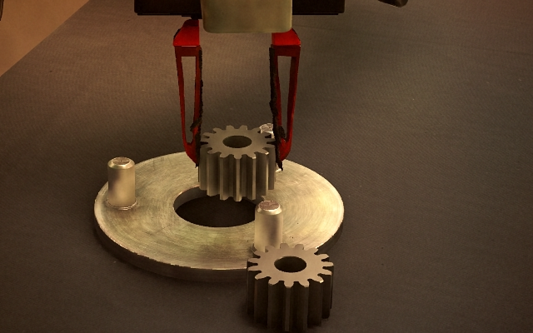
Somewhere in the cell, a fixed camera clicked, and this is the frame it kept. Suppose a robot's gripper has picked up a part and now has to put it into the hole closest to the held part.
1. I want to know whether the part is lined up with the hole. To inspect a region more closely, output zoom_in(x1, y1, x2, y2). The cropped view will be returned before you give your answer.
zoom_in(120, 70, 360, 310)
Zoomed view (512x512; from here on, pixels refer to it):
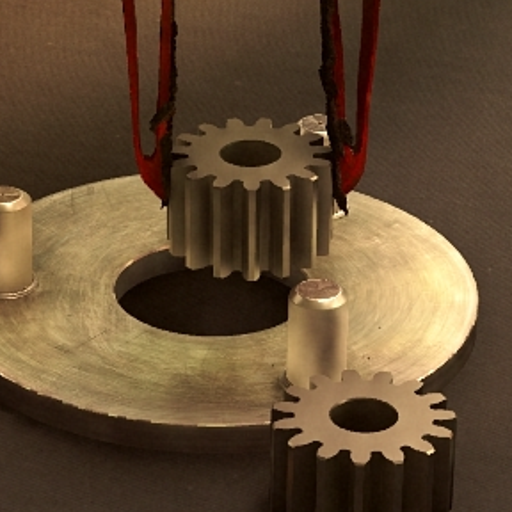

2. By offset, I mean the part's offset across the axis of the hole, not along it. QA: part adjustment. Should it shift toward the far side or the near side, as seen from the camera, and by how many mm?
Far side, 3 mm

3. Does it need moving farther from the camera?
Yes.

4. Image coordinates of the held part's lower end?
(250, 242)

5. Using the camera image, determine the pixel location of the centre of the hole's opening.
(212, 287)

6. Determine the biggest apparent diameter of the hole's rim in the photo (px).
197 px

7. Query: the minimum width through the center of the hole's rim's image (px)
93 px

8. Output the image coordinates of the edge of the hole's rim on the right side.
(311, 288)

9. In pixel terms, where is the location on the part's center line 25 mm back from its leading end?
(250, 154)

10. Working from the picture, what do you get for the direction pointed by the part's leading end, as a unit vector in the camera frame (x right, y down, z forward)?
[-0.01, 0.89, 0.45]

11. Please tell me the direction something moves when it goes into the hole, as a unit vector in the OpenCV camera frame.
[-0.03, 0.89, 0.45]

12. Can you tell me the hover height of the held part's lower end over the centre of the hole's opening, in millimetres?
15 mm

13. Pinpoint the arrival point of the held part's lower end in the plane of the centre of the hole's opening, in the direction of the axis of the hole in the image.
(249, 294)
